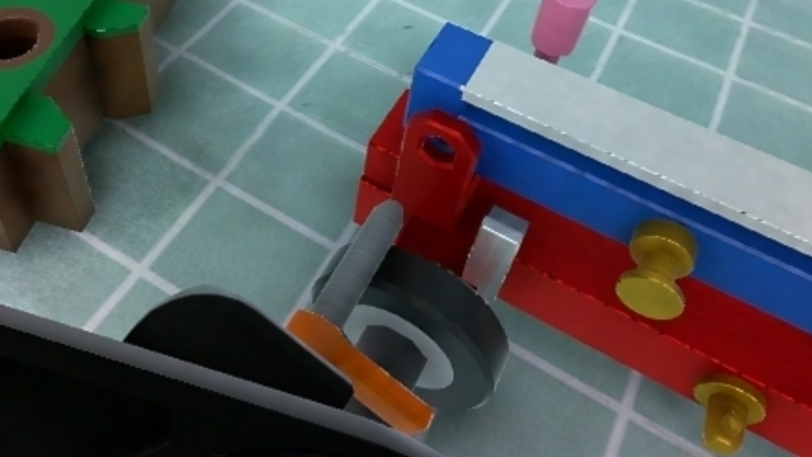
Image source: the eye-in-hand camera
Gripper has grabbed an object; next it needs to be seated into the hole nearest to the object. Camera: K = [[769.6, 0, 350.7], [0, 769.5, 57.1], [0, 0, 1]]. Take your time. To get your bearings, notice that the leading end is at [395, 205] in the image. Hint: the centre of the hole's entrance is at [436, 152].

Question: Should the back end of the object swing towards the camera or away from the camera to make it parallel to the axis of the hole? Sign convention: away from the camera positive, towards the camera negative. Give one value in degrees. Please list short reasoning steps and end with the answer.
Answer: If it were straight, the object would be seen about 57° from end-on
It's seen about 56° from end-on
Its back end leans 57 - 56 = 1° towards the camera, so its leading end points away from the camera
So: +1
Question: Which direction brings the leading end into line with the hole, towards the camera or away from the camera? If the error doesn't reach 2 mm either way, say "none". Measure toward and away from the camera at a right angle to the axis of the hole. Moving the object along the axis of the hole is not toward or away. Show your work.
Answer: Leading end at [395, 205], hole at [436, 152]
Gap along the axis ≈ 13.1 mm
Pushed straight in, it lands at [417, 168]
Its miss has a component of 23.8 px away from the camera
Scale that way ≈ 2.38 px/mm
Offset = 23.8 / 2.38 = 10.0 mm
So: towards
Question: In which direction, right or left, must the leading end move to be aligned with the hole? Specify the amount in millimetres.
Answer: right, 1.8 mm
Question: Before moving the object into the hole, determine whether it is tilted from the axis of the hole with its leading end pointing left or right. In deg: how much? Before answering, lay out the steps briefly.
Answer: Leading end at [395, 205]
30 mm back along its center line: [336, 303]
If it were straight, that would be at [334, 303]
The difference has a component of 1.4 px right
At about 4.59 px/mm, that's 1.4 / 4.59 = 0.3 mm
Its back end leans asin(0.3 / 30) = 1° that way, so its leading end points left
So: left, 1°
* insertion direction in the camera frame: [0.48, -0.60, 0.64]
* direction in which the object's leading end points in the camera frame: [0.47, -0.59, 0.66]
